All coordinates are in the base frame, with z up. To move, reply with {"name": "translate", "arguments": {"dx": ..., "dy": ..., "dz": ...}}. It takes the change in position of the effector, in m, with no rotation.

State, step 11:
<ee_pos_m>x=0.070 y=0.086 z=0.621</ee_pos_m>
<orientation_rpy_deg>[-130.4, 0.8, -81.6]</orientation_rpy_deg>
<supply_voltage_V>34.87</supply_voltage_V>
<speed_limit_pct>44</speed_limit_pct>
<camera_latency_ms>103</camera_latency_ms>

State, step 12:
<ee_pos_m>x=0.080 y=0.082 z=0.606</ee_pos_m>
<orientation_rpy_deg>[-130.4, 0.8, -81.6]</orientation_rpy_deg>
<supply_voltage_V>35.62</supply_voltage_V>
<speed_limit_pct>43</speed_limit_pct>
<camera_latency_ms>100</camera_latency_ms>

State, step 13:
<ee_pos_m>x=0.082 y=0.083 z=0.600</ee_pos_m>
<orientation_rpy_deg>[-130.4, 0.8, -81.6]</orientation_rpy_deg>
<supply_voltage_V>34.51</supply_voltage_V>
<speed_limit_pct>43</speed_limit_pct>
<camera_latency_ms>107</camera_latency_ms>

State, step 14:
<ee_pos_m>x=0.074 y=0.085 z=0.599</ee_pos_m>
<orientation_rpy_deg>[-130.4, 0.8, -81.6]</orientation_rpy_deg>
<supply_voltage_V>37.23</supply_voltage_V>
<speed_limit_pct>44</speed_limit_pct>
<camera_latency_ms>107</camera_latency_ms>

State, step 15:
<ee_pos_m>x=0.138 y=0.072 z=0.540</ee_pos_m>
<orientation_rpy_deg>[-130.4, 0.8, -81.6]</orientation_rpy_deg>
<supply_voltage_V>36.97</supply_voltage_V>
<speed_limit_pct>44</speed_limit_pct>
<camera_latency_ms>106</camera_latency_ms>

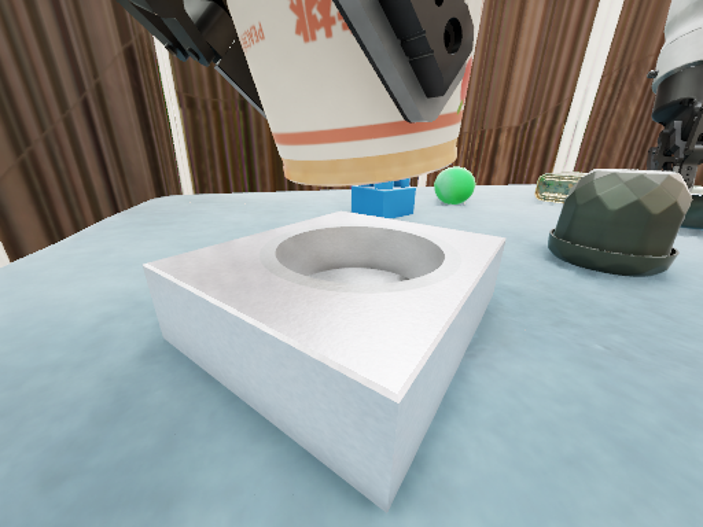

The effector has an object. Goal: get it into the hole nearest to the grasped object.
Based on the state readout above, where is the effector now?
x=0.138 y=0.072 z=0.540
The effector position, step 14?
x=0.074 y=0.085 z=0.599
